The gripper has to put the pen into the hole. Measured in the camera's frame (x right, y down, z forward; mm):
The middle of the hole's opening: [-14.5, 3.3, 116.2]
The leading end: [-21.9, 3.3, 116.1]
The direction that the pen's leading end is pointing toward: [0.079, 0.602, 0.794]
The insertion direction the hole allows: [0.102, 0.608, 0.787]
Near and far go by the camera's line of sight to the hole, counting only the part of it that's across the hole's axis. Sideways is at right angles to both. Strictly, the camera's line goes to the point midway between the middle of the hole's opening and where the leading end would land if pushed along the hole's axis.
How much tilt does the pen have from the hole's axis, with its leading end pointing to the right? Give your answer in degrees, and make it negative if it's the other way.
-1
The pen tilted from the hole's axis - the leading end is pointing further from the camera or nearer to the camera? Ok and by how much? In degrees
further, 1°
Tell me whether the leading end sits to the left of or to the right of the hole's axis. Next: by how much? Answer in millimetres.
left, 7 mm
